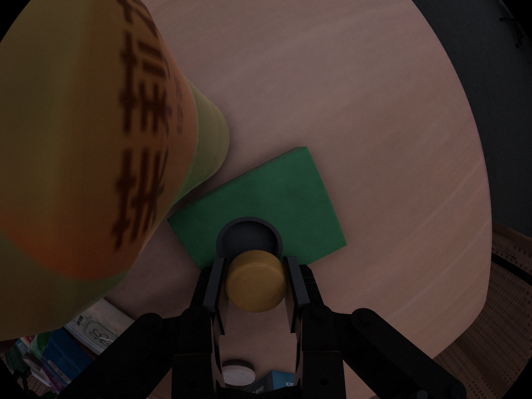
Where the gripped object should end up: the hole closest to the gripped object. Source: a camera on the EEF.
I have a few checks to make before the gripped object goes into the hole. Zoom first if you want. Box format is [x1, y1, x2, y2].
[220, 170, 360, 310]
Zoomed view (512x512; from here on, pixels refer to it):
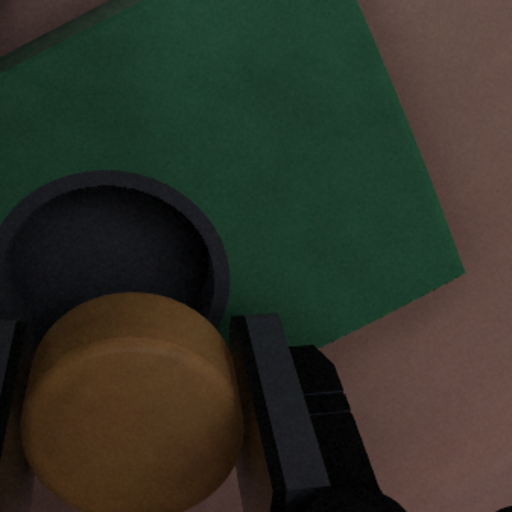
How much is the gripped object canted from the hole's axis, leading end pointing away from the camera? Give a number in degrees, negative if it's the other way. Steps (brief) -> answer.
If it were straight, the gripped object would be seen about 34° from end-on
It's seen about 29° from end-on
Its tail end leans 34 - 29 = 5° toward the camera, so its leading end points away from the camera
=> 5
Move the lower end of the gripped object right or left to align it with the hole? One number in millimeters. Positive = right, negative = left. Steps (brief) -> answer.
Leading end at (133, 381), hole at (107, 286)
Gap along the axis ≈ 16.3 mm
Pushed straight in, it lands at (132, 328)
Its miss has a component of 25.2 px right
Scale that way ≈ 5.95 px/mm
Offset = 25.2 / 5.95 = 4.2 mm
=> -4.2
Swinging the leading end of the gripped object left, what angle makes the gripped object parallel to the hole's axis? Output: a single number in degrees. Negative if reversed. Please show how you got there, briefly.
Leading end at (133, 381)
10 mm back along its center line: (133, 415)
If it were straight, that would be at (134, 420)
The difference has a component of 1.1 px left
At about 7.14 px/mm, that's 1.1 / 7.14 = 0.2 mm
Its tail end leans asin(0.2 / 10) = 1° that way, so its leading end points right
=> 1
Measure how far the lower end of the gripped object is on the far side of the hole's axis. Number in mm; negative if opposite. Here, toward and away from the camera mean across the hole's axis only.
8.1
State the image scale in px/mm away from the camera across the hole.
5.3
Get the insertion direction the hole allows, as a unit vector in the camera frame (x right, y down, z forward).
[-0.05, -0.24, 0.97]
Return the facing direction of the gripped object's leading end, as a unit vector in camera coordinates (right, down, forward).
[-0.04, -0.16, 0.99]
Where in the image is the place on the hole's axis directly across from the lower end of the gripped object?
(105, 336)
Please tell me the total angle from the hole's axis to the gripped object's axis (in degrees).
5
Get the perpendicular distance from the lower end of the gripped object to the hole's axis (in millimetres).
9.1
